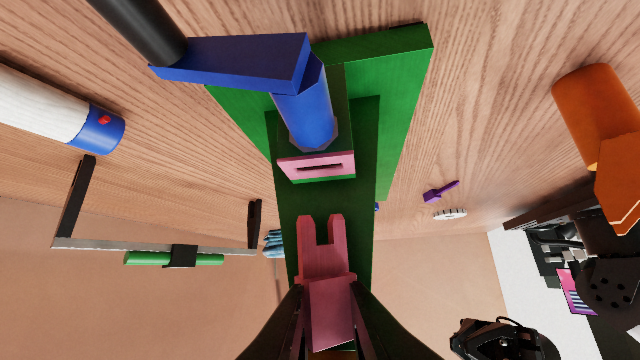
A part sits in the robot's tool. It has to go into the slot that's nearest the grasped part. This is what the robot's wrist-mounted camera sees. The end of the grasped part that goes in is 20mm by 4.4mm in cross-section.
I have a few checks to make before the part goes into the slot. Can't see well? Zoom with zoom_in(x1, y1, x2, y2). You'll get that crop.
zoom_in(140, 40, 460, 360)
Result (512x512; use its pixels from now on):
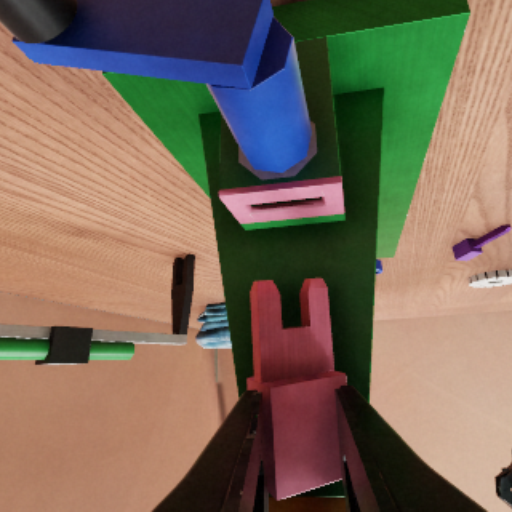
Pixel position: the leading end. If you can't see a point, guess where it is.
(289,279)
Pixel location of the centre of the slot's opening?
(285,205)
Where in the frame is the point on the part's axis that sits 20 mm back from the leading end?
(294,362)
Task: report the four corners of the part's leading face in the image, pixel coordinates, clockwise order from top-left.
(250,281), (256,280), (325,277), (317,278)
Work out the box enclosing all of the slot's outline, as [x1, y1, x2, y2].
[246, 197, 324, 213]
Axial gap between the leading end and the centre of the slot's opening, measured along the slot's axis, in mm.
21.1 mm
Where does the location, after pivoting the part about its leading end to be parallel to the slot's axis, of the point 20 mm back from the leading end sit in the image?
(292,363)
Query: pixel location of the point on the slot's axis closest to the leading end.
(288,281)
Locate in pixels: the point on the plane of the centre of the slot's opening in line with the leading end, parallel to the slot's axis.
(286,203)
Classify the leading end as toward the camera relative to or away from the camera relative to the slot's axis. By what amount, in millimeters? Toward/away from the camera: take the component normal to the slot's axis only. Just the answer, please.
1.7 mm toward
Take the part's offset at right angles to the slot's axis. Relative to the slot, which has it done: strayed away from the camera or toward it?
toward
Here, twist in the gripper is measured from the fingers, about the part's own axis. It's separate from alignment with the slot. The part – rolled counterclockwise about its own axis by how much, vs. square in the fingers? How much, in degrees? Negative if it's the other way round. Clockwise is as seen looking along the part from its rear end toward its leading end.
-28
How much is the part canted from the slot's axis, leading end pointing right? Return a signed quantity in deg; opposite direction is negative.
-1
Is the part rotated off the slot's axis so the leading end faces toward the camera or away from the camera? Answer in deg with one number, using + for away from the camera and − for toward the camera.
-10
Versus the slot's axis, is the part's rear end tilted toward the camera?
no
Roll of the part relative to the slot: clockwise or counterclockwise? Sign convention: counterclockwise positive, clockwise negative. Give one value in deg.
-36
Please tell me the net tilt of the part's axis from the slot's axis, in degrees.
10
